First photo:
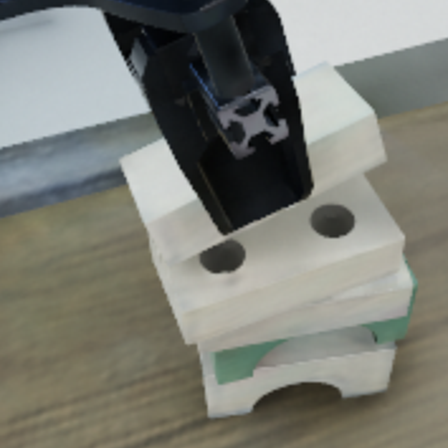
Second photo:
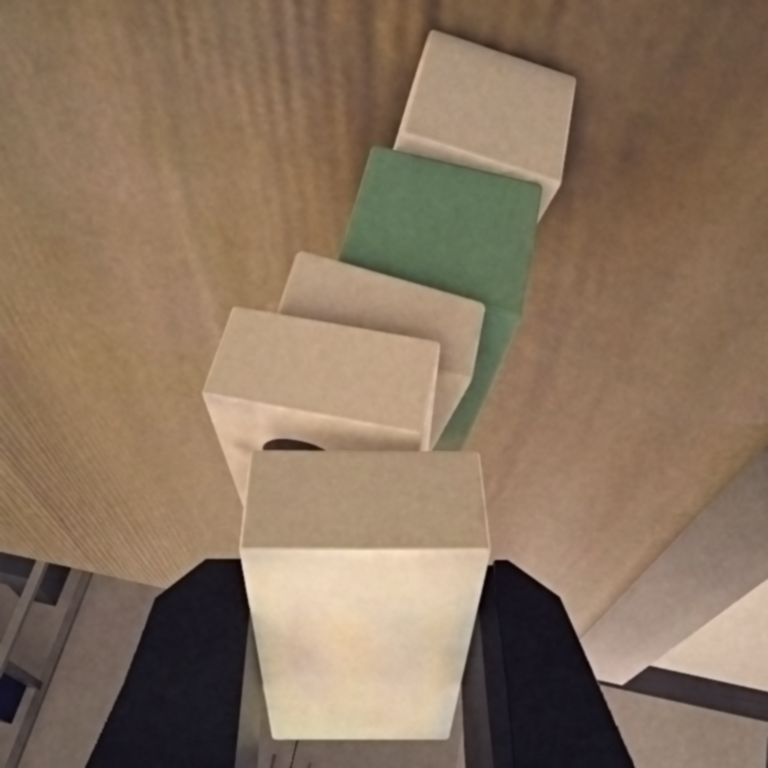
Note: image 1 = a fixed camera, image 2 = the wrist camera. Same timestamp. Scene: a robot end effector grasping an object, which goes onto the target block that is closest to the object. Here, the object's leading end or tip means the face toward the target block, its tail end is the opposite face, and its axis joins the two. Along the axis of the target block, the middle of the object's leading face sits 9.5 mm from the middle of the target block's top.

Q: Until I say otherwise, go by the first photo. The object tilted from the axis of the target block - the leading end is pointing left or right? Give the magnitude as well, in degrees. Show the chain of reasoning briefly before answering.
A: Leading end at (259, 182)
10 mm back along its center line: (247, 152)
If it were straight, that would be at (259, 154)
The difference has a component of 11.7 px left
At about 4.14 px/mm, that's 11.7 / 4.14 = 2.8 mm
Its tail end leans asin(2.8 / 10) = 16° that way, so its leading end points right
Answer: right, 16 degrees
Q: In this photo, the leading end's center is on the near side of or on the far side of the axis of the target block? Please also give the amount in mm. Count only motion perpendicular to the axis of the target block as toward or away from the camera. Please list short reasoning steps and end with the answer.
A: The first photo: leading end at (259, 182), target block at (274, 230)
The second photo: leading end at (362, 568), target block at (322, 502)
Let g be the gap along the axis, d the offset away from the first photo's camera, and s the offset to the right in the first photo
s ≈ -3.7 mm
In the first photo it looks 12.0 mm out along the axis: 0.64 g + 0.77 d + 0.01 s = 12.0
In the second photo it looks 8.2 mm out along the axis: 0.93 g + 0.08 d + 0.35 s = 8.2
Solving: g = 9.5 mm, d = 7.7 mm
Answer: far side, 7.7 mm
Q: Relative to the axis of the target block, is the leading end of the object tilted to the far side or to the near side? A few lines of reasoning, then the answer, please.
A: Leading end at (259, 182)
10 mm back along its center line: (247, 152)
If it were straight, that would be at (259, 154)
The difference has a component of 3.6 px to the far side
At about 2.91 px/mm, that's 3.6 / 2.91 = 1.2 mm
Its tail end leans asin(1.2 / 10) = 7° that way, so its leading end points to the near side
Answer: near side
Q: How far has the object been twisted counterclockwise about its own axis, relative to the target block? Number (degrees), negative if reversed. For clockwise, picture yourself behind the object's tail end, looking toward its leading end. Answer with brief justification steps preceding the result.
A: Across its leading end, its midline runs from (154, 233) to (363, 132)
Matched to the target block, that would run from (154, 234) to (363, 131)
So it's rolled about 0°
Answer: 0
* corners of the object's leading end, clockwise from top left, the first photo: (141, 202), (339, 106), (390, 161), (168, 269)
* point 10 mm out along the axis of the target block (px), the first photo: (274, 204)
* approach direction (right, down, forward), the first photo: [0.03, 0.65, 0.76]
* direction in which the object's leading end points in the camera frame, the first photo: [0.31, 0.71, 0.63]
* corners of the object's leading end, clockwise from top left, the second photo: (249, 448), (480, 449), (443, 654), (276, 655)
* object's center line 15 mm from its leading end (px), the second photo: (362, 662)
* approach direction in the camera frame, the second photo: [0.21, -0.84, 0.49]
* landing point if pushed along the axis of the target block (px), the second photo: (375, 511)
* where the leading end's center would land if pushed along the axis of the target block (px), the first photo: (260, 207)
